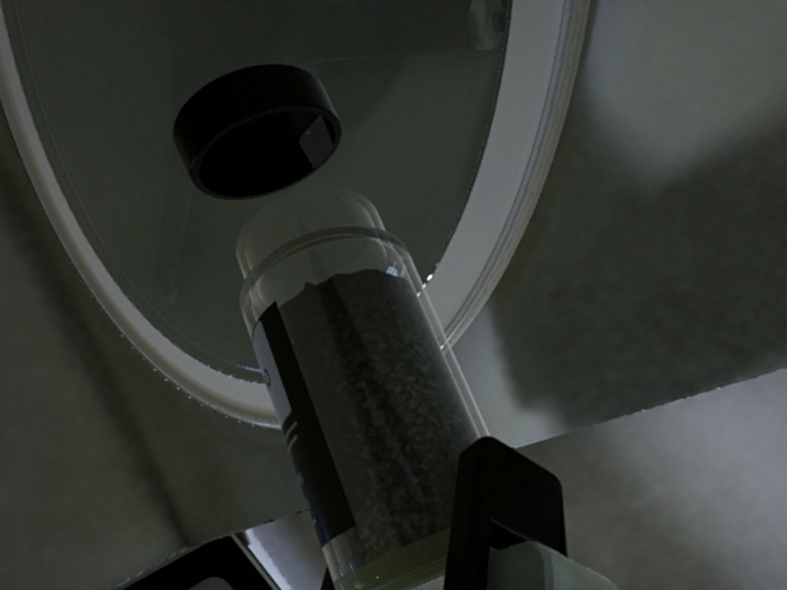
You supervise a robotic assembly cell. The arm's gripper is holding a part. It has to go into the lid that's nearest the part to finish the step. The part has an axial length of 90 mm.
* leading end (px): [311, 241]
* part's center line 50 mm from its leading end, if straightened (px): [393, 418]
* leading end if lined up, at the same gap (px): [317, 260]

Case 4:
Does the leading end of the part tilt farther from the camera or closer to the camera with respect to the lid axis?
farther

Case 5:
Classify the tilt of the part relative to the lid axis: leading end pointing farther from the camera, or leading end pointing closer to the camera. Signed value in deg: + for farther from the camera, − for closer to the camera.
18
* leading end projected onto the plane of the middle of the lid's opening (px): [257, 126]
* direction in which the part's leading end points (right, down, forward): [-0.38, -0.89, 0.25]
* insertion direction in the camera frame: [-0.42, -0.91, -0.05]
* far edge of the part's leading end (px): [327, 279]
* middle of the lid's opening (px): [269, 157]

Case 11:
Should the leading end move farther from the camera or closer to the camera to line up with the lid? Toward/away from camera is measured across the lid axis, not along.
farther

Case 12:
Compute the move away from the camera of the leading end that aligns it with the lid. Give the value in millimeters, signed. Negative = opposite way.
16.6
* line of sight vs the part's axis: 54°
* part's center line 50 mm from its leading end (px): [378, 414]
